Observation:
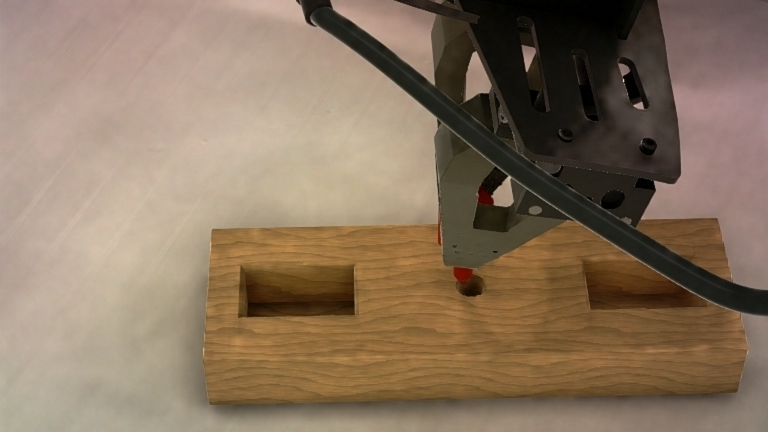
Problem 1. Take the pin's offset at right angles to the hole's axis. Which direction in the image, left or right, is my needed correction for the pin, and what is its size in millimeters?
Right, 3.1 mm
